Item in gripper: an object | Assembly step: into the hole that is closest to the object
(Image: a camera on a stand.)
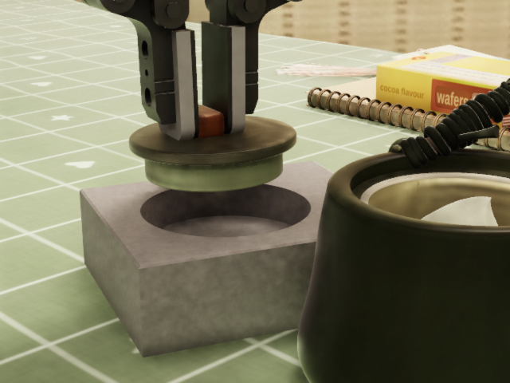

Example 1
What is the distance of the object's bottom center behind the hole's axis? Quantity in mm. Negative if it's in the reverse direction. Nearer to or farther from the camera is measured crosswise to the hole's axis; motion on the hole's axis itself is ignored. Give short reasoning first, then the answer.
Bottom at (214, 172), hole at (225, 207)
Gap along the axis ≈ 11.0 mm
Pushed straight in, it lands at (215, 201)
Its miss has a component of 6.2 px away from the viewer
Scale that way ≈ 0.9 px/mm
Offset = 6.2 / 0.9 = 6.9 mm
Answer: 6.9
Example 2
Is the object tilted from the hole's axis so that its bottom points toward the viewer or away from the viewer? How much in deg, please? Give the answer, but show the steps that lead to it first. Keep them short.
Bottom at (214, 172)
20 mm back along its center line: (212, 117)
If it were straight, that would be at (213, 117)
The difference has a component of 0.2 px away from the viewer
At about 0.67 px/mm, that's 0.2 / 0.67 = 0.3 mm
Its tail end leans asin(0.3 / 20) = 1° that way, so its bottom points toward the viewer
Answer: toward, 1 deg
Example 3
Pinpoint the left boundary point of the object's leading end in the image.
(145, 174)
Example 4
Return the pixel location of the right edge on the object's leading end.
(282, 169)
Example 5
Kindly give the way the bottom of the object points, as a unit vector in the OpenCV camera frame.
[0.03, 0.96, 0.29]
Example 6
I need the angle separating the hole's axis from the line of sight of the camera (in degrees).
71 deg
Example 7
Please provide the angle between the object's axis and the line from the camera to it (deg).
74 deg
